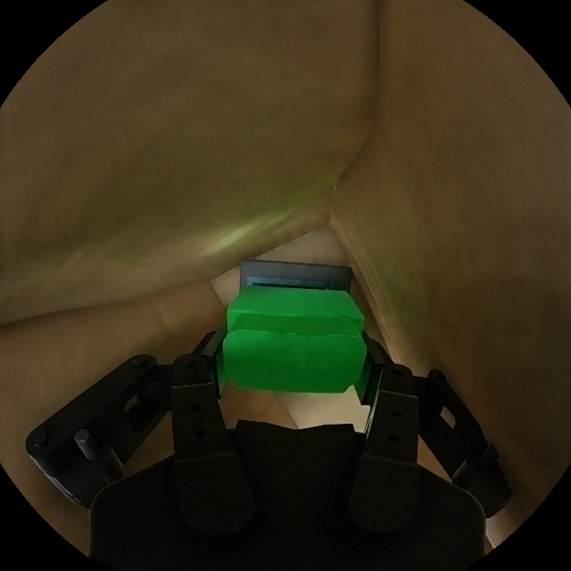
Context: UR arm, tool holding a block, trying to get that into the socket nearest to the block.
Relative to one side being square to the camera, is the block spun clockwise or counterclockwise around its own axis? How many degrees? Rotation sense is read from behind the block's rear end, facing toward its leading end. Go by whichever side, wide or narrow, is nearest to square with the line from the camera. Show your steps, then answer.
Across its leading end, its midline runs from (244, 329) to (340, 334)
Square to the camera, that would run from (244, 331) to (340, 332)
So it's rolled about 3° clockwise
=> 3 degrees clockwise
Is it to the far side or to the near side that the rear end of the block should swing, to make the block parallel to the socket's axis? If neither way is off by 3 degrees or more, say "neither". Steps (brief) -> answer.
Leading end at (292, 332)
50 mm back along its center line: (292, 385)
If it were straight, that would be at (282, 369)
The difference has a component of 12.8 px to the far side
At about 1.98 px/mm, that's 12.8 / 1.98 = 6.5 mm
Its rear end leans asin(6.5 / 50) = 7° that way, so its leading end points to the near side
=> near side
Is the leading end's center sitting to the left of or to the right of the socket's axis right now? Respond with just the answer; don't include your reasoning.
right
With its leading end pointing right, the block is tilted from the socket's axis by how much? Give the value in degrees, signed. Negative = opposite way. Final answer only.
-7
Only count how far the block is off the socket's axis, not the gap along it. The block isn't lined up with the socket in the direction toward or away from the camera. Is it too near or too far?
Too near
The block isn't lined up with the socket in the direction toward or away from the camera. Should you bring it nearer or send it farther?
Farther
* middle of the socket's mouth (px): (287, 320)
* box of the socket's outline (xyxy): [250, 282, 327, 355]
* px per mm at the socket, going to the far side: 1.1
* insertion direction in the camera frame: [0.11, -0.12, 0.99]
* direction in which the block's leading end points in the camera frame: [0.03, -0.28, 0.96]
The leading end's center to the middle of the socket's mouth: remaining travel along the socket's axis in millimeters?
Unclear from this far: about 32 to 52 mm. A closer look would help.
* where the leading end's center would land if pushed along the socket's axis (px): (297, 314)
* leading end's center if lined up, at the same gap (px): (279, 340)
